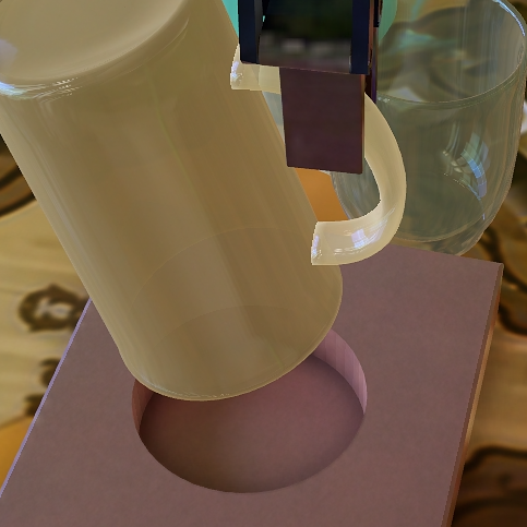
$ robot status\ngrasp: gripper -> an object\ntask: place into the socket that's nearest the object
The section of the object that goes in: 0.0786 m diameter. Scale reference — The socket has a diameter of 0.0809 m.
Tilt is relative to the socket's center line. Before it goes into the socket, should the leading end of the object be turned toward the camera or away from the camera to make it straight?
away
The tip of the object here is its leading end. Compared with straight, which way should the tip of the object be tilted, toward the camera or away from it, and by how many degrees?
Away from the camera, 3.7°
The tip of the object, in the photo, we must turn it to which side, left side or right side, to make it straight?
left
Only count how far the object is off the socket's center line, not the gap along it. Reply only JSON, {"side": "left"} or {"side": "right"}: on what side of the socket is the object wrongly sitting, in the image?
{"side": "left"}
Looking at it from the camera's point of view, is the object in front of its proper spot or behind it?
behind
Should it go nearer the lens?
Yes
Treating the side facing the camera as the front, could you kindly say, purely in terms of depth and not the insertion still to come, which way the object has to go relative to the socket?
Toward the front
